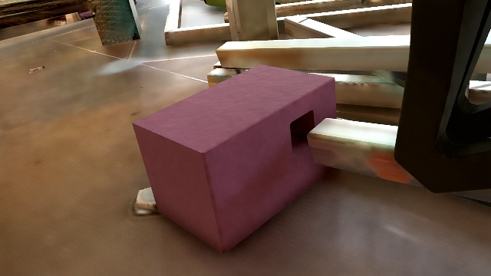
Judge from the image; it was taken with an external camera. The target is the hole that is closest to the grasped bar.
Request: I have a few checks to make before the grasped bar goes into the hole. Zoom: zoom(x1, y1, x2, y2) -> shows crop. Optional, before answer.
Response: zoom(260, 30, 440, 210)
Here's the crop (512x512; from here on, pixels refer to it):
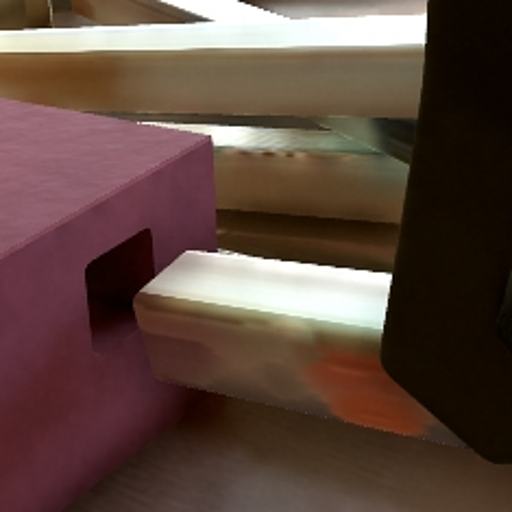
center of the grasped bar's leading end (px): (173, 315)
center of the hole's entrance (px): (122, 291)
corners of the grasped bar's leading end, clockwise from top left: (130, 298), (190, 246), (213, 330), (156, 383)
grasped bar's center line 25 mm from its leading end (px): (364, 347)
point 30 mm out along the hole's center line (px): (347, 359)
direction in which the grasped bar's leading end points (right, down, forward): [-0.66, -0.13, 0.74]
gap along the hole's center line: 6.4 mm
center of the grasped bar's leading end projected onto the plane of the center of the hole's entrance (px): (131, 302)
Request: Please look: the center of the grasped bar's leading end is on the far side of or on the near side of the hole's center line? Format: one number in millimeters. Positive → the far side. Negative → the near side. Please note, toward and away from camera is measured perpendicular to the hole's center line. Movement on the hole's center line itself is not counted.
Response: 2.5
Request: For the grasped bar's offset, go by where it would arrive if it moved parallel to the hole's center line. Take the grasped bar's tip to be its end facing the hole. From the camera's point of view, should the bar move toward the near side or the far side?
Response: Toward the near side.
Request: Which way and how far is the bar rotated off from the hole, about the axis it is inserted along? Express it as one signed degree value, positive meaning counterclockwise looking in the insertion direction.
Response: +7°
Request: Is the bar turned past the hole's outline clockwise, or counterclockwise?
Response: counterclockwise
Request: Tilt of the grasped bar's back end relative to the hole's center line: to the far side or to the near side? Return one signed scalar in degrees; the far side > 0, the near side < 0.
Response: -5
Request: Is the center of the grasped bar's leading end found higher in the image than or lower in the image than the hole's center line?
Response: lower
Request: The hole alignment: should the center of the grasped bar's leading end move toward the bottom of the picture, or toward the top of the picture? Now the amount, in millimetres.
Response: up, 0.9 mm
